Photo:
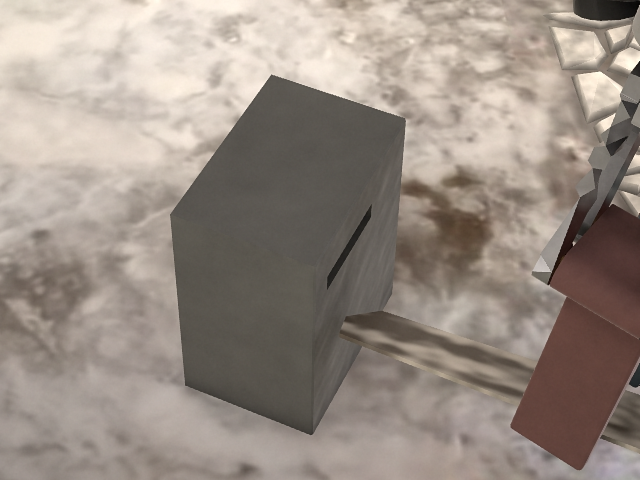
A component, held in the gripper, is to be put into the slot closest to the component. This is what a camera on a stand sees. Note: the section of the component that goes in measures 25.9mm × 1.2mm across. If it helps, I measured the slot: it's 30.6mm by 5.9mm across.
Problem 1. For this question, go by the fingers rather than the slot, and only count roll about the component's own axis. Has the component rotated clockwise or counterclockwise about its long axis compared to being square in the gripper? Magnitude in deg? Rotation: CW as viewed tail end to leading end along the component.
Clockwise, 14.6°
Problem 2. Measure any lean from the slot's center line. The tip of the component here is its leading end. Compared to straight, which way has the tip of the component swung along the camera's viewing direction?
Away from the camera
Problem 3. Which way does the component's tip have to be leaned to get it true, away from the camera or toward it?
Toward
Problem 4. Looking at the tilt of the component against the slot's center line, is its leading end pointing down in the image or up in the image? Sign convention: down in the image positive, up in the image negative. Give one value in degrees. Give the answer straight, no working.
+1.0
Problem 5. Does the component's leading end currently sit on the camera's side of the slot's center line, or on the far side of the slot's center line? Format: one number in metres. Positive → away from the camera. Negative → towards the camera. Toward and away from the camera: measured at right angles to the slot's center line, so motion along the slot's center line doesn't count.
+0.0071
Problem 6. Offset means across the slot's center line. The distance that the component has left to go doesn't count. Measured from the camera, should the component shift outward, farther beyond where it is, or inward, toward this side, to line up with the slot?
Inward
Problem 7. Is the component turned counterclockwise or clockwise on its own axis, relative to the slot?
Clockwise
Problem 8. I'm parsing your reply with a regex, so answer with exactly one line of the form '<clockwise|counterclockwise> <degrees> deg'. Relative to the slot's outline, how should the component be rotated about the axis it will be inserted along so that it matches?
counterclockwise 28.4 deg
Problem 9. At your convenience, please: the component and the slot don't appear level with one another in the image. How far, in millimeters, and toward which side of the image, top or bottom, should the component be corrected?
Toward the top, 19.6 mm
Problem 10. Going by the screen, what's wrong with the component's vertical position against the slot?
It's low
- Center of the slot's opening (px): (349, 246)
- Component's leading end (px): (345, 318)
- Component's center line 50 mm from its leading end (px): (503, 374)
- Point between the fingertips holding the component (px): (583, 396)
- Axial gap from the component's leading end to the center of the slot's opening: 0.0043 m
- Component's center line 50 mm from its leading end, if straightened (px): (510, 379)
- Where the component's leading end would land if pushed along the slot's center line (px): (332, 313)
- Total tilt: 12.0°
